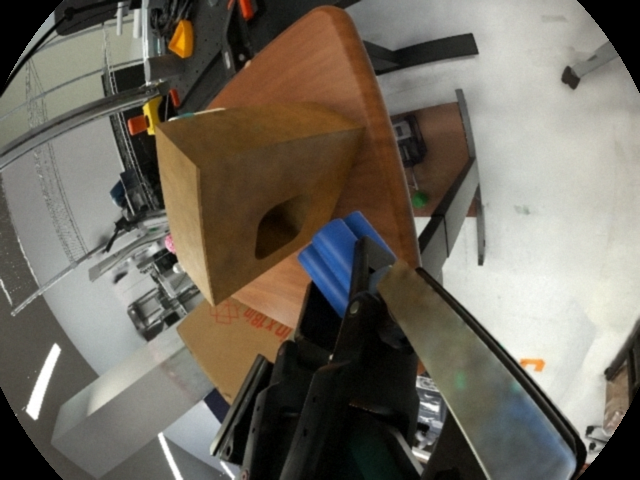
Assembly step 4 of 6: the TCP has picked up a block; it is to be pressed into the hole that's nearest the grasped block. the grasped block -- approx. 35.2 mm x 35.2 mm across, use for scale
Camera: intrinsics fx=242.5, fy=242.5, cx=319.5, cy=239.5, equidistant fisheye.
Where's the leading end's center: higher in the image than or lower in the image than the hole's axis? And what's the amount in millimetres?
Higher, 12.2 mm
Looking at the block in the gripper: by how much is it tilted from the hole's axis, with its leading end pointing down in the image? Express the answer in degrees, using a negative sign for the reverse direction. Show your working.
Leading end at [328, 234]
10 mm back along its center line: [339, 249]
If it were straight, that would be at [342, 246]
The difference has a component of 4.3 px down in the image
At about 1.9 px/mm, that's 4.3 / 1.9 = 2.3 mm
Its back end leans asin(2.3 / 10) = 13° that way, so its leading end points up in the image
So: -13
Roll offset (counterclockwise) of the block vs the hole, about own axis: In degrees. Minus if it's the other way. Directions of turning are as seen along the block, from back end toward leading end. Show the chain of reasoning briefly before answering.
Across its leading end, its midline runs from [313, 251] to [346, 214]
Matched to the hole, that would run from [315, 250] to [344, 215]
So it's rolled about 5° clockwise
So: -5
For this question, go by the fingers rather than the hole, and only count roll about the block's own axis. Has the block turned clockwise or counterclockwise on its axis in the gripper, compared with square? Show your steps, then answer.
Across its leading end, its midline runs from [313, 251] to [346, 214]
Square in the fingers, that would run from [310, 253] to [349, 213]
So it's rolled about 10° counterclockwise
So: Counterclockwise
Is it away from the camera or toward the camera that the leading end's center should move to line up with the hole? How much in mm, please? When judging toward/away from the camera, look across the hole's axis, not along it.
Toward, 1.9 mm
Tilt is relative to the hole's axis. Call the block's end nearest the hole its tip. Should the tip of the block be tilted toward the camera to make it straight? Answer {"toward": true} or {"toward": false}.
{"toward": false}
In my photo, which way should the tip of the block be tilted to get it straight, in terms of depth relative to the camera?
Away from the camera
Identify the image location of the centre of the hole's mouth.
[283, 226]
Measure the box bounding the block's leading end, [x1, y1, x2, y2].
[291, 207, 364, 262]
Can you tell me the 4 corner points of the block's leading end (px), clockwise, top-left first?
[323, 223], [364, 207], [332, 242], [291, 262]
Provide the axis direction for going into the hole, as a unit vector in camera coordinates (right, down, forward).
[-0.74, -0.61, 0.30]
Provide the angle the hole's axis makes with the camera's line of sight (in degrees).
64 deg
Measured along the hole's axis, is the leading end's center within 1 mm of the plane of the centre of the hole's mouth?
No
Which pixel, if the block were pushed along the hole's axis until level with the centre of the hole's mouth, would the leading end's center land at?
[298, 210]
